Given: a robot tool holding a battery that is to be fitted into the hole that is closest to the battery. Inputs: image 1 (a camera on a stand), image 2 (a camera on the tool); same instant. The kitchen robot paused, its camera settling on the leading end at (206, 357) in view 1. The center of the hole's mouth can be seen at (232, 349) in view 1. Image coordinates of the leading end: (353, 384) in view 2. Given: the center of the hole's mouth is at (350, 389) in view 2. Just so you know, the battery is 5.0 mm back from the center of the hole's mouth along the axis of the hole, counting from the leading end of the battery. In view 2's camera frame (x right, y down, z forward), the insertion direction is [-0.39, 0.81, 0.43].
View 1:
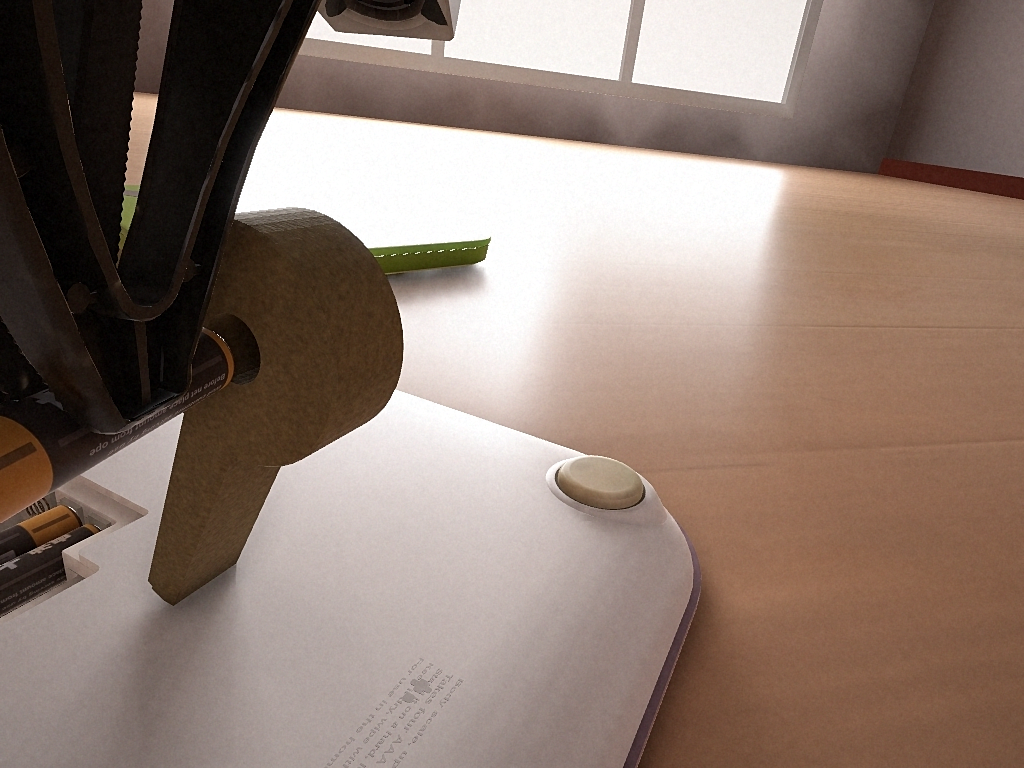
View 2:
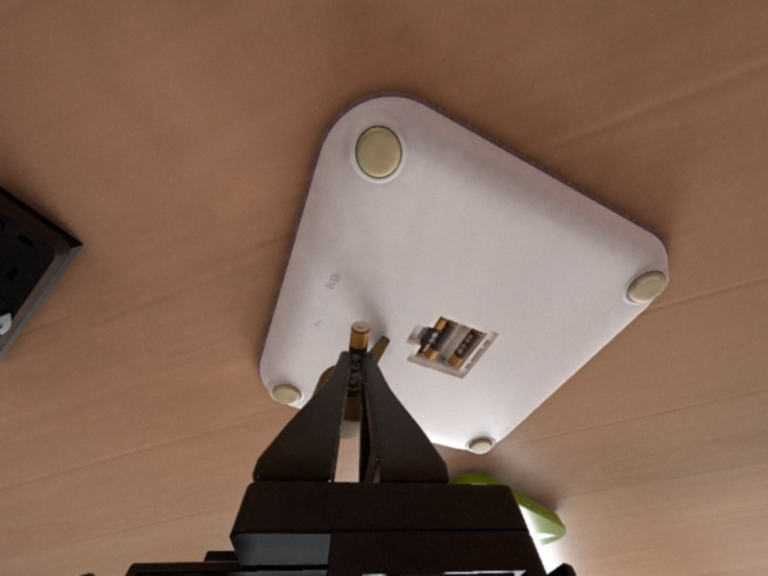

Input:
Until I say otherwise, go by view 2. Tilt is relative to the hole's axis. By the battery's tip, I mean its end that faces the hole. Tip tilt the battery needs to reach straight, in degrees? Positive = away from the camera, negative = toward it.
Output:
-5°
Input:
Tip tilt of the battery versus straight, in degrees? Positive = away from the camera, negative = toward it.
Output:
+5°
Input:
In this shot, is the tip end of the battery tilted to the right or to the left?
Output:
It's tilted to the right.
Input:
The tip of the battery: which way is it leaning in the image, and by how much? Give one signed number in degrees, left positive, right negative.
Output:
-14°
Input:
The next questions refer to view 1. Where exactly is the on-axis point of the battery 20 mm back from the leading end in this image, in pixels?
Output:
(103, 410)
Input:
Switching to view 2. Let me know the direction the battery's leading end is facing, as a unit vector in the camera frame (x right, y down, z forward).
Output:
[-0.15, 0.87, 0.47]
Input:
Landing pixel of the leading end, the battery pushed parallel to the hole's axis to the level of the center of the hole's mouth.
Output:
(350, 389)
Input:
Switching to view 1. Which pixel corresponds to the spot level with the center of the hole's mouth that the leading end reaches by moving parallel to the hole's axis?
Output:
(233, 348)
